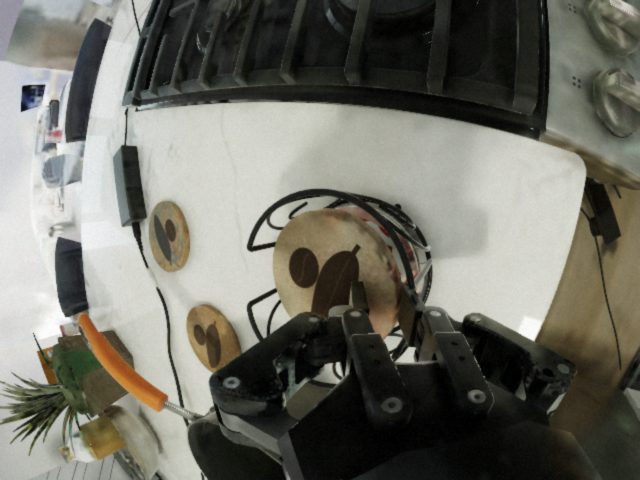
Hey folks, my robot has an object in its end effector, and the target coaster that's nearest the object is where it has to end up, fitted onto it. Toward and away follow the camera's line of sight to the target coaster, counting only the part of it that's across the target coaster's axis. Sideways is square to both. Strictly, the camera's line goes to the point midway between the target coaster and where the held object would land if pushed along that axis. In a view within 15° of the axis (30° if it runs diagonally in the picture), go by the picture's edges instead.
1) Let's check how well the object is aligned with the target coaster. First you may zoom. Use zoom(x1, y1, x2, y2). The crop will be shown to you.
zoom(190, 130, 440, 380)
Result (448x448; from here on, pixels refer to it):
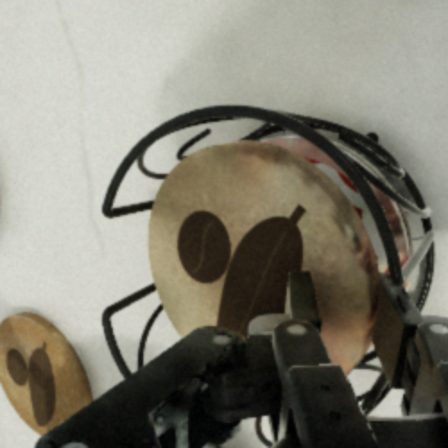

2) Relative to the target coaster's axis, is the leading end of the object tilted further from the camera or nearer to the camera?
nearer

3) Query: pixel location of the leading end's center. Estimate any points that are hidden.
(258, 273)

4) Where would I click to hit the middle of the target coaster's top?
(288, 258)

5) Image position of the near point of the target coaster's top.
(390, 197)

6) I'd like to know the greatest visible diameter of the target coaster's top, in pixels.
238 px

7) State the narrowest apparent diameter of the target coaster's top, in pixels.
214 px

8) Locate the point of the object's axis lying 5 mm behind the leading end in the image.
(250, 277)

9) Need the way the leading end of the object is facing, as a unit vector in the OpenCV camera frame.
[0.62, -0.22, 0.76]

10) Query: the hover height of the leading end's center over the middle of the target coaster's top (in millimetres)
28.7 mm

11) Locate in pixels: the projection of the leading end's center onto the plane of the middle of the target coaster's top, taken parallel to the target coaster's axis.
(287, 256)

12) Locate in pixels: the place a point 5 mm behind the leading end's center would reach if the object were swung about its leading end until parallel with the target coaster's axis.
(252, 276)
